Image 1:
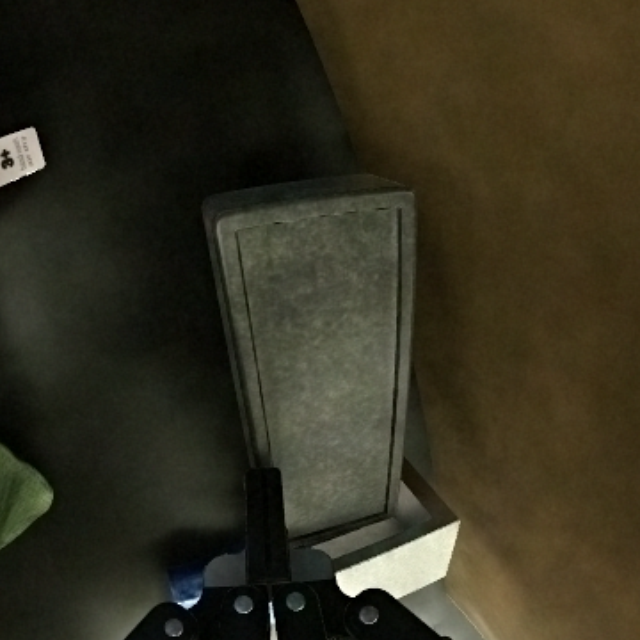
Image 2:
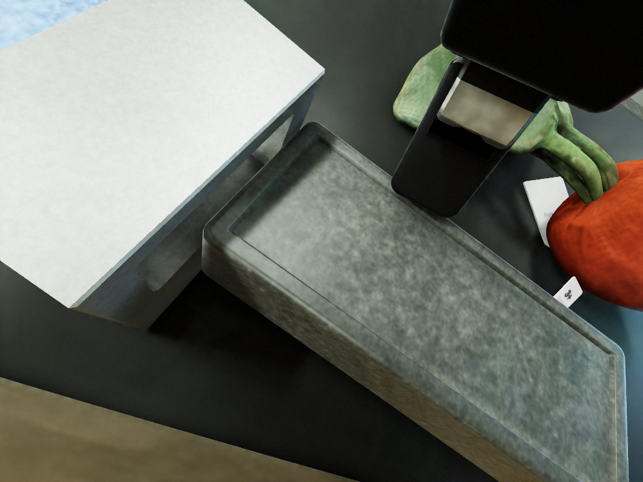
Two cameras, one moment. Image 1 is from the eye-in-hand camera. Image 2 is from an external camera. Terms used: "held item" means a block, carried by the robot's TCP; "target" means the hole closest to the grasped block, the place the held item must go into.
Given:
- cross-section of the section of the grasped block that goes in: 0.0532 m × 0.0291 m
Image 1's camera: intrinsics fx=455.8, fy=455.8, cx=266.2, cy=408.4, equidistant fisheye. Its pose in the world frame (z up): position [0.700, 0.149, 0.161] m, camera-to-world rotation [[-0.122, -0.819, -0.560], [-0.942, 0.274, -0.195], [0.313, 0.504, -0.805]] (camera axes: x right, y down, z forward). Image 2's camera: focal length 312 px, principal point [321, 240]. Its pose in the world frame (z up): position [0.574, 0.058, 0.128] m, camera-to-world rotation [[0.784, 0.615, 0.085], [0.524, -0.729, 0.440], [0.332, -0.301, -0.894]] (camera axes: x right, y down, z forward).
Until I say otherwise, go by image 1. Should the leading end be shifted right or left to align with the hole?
right

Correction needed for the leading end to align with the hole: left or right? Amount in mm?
14.5 mm right

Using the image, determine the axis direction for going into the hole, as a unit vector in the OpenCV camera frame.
[0.12, 0.82, 0.56]

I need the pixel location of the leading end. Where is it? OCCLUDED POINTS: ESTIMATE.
[326, 511]

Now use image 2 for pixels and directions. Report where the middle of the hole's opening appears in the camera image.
[223, 204]

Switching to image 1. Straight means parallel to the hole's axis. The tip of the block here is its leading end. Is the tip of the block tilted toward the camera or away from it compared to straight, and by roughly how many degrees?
Away from the camera, 3°

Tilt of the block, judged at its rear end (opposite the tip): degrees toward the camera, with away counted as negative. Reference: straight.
3°

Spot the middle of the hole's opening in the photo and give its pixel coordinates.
[360, 517]

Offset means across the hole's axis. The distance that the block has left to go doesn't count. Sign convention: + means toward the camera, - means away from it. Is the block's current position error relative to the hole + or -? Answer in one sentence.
The error is -.

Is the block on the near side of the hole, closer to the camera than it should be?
No

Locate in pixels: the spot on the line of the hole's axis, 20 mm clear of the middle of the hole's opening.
[361, 483]

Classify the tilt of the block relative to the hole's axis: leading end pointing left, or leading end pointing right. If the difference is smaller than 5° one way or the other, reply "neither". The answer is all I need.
neither

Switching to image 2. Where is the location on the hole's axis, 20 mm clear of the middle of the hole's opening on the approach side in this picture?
[283, 250]

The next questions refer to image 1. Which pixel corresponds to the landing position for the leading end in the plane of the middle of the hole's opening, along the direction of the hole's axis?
[326, 515]

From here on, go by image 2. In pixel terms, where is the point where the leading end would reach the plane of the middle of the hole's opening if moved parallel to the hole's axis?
[249, 187]

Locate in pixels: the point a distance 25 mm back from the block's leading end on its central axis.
[321, 239]

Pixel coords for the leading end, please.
[255, 192]

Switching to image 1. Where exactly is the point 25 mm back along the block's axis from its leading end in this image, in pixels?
[324, 470]

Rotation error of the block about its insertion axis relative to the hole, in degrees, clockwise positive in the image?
+5

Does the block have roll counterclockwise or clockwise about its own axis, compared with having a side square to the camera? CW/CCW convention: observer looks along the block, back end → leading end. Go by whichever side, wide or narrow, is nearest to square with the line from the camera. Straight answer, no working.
counterclockwise

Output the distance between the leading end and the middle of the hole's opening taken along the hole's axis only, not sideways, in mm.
2.4

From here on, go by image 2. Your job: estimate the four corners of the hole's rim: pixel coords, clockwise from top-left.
[132, 269], [294, 112], [272, 169], [155, 293]
